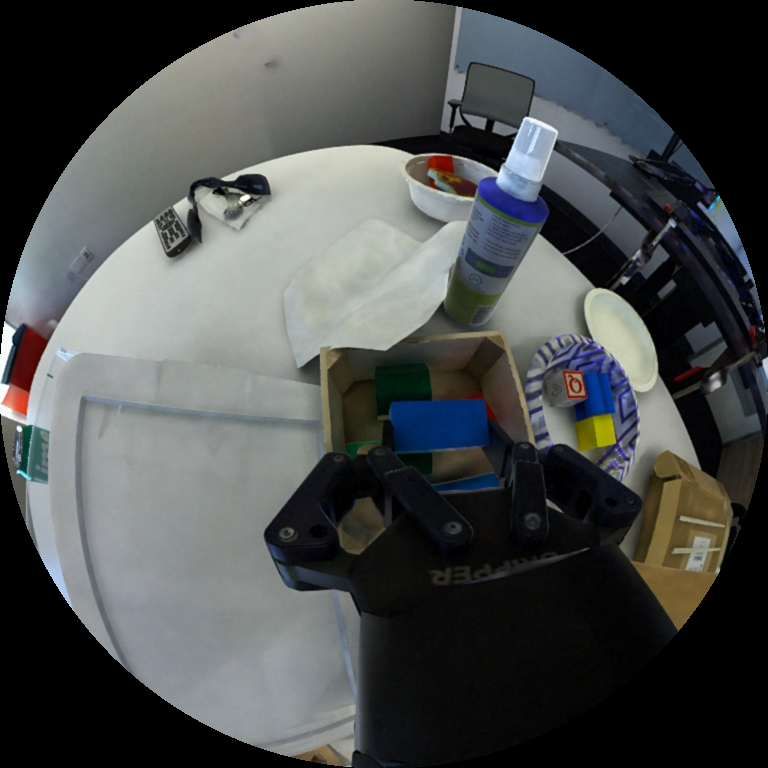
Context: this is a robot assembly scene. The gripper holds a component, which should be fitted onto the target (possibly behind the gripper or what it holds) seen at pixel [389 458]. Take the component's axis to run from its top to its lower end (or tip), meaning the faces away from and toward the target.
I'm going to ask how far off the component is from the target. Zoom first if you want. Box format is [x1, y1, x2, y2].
[320, 330, 560, 570]
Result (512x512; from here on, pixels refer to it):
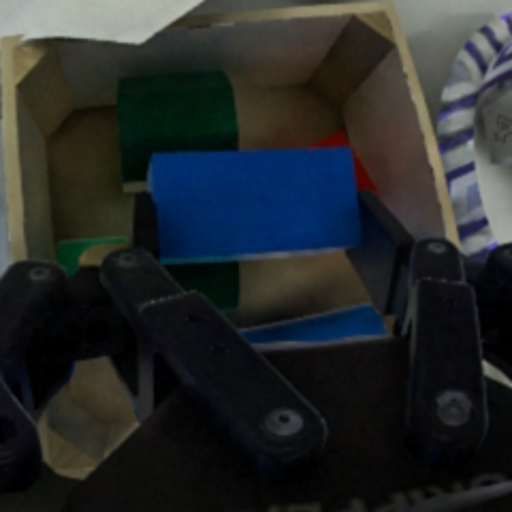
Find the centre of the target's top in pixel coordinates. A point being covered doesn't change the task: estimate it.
(148, 274)
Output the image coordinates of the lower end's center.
(239, 216)
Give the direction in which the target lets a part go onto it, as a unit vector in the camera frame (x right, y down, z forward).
[-0.01, 0.34, 0.94]
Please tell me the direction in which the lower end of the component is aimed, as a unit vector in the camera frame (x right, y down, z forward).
[-0.03, 0.32, 0.95]
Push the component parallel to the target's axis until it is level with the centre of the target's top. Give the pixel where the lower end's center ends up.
(237, 217)
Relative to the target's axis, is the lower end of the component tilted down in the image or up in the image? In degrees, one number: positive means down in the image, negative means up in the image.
-1
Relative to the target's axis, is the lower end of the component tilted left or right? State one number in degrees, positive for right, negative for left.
-1
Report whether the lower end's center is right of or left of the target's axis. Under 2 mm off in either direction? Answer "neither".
Right
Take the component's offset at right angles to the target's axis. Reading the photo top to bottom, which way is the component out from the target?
Toward the top
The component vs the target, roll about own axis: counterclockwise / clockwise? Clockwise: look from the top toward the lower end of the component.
Clockwise
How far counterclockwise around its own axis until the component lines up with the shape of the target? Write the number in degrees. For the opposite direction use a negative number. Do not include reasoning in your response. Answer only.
3
